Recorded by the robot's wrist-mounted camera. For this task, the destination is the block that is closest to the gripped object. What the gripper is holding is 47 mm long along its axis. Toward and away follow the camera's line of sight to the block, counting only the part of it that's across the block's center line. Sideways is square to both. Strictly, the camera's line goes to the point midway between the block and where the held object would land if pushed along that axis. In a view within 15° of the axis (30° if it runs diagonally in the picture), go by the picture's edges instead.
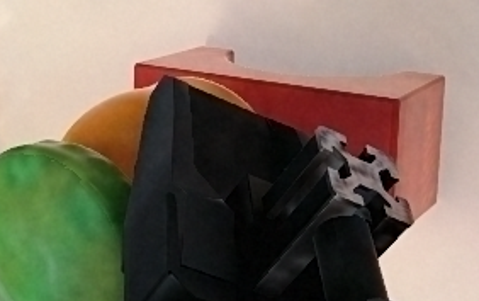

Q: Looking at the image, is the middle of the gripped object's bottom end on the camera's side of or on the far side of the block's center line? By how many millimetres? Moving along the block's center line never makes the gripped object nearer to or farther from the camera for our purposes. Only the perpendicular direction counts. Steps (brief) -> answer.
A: Leading end at x=198, y=174, block at x=251, y=147
Gap along the axis ≈ 26.6 mm
Pushed straight on, it lands at x=263, y=143
Its miss has a component of 12.3 px towards the camera
Scale that way ≈ 4.21 px/mm
Offset = 12.3 / 4.21 = 2.9 mm
Answer: 2.9 mm to the camera's side
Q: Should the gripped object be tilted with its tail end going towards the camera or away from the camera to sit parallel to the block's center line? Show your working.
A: If it were straight, the gripped object would be seen about 34° from end-on
It's seen about 37° from end-on
Its tail end leans 37 - 34 = 3° away from the camera, so its leading end points towards the camera
Answer: Towards
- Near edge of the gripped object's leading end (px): x=275, y=137
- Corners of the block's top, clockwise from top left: x=131, y=62, x=399, y=99, x=390, y=246, x=129, y=188
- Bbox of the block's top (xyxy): [129, 62, 399, 246]
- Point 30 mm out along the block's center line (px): x=175, y=183
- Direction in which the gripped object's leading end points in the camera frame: [0.58, -0.17, 0.79]
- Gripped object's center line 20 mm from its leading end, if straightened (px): x=137, y=204
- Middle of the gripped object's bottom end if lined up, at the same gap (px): x=185, y=179
